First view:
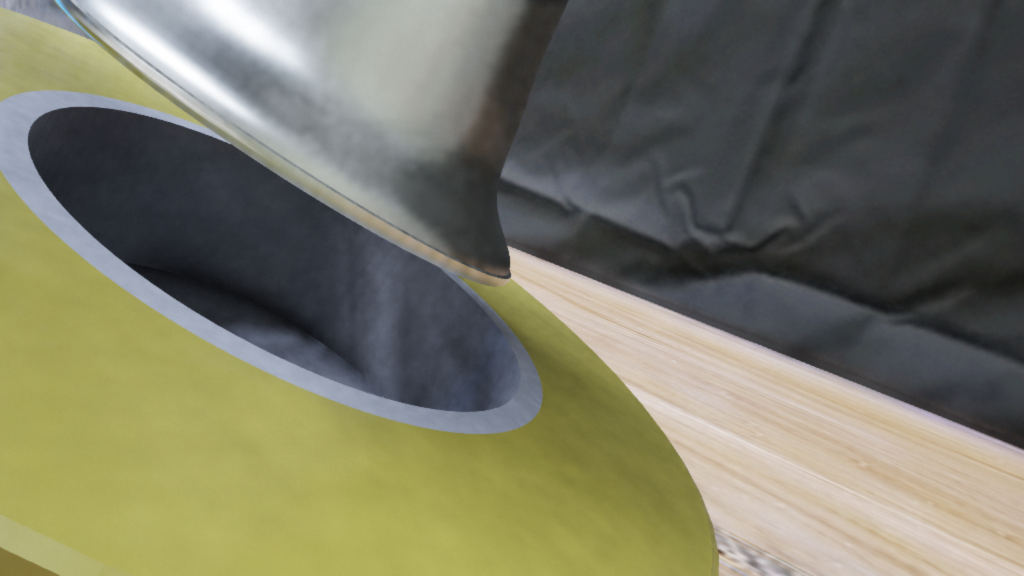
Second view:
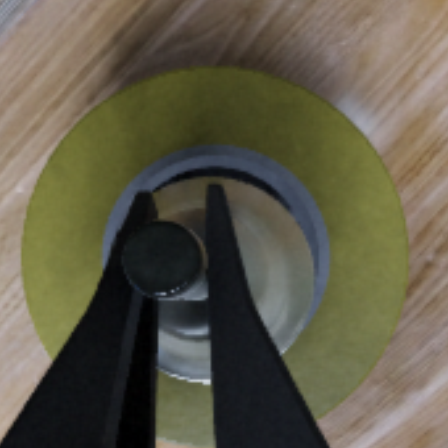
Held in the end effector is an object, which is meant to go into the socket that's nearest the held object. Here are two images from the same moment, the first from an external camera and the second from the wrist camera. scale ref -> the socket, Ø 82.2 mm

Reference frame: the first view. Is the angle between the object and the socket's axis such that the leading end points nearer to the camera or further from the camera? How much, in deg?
5° nearer

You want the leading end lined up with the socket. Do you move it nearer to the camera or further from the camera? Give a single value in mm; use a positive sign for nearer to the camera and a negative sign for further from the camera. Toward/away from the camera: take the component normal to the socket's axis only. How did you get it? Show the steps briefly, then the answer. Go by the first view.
Leading end at (304, 146), socket at (310, 248)
Gap along the axis ≈ 13.6 mm
Pushed straight in, it lands at (264, 217)
Its miss has a component of 4.7 px further from the camera
Scale that way ≈ 1.83 px/mm
Offset = 4.7 / 1.83 = 2.6 mm
Answer: +2.6

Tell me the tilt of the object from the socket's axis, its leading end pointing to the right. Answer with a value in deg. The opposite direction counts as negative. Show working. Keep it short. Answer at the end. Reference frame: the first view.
Leading end at (304, 146)
20 mm back along its center line: (374, 39)
If it were straight, that would be at (368, 35)
The difference has a component of 7.3 px to the right
At about 6.81 px/mm, that's 7.3 / 6.81 = 1.1 mm
Its tail end leans asin(1.1 / 20) = 3° that way, so its leading end points to the left
Answer: -3
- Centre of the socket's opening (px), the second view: (216, 256)
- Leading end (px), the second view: (209, 279)
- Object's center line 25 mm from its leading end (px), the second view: (203, 277)
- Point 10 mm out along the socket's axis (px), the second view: (216, 256)
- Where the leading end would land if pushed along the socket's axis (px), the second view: (208, 278)

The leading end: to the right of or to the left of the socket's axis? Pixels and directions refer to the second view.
Left

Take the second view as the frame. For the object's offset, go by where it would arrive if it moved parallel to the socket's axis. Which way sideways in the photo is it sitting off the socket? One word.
left
